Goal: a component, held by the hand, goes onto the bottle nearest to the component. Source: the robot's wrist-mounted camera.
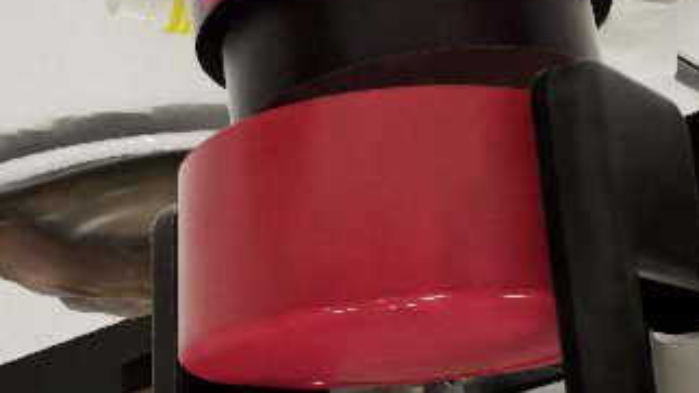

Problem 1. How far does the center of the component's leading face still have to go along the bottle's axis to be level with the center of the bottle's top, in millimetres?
4.7 mm
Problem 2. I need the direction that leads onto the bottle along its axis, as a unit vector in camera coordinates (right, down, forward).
[-0.20, -0.93, 0.30]
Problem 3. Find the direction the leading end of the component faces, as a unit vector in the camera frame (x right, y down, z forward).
[-0.12, -0.94, 0.32]
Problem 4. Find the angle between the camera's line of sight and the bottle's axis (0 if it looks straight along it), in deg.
70 degrees
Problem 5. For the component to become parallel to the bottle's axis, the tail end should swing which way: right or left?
Right
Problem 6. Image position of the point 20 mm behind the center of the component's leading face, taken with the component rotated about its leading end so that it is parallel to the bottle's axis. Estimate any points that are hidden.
(443, 346)
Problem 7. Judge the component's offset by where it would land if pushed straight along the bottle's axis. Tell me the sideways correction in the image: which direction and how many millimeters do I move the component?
Right, 2.2 mm
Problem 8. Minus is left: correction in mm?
2.2 mm
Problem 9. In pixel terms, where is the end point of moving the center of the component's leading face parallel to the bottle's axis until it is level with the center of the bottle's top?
(408, 130)
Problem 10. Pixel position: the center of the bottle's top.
(427, 127)
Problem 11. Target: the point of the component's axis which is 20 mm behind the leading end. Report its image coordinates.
(427, 348)
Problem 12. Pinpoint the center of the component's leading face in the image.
(414, 169)
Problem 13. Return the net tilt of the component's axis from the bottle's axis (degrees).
5 degrees
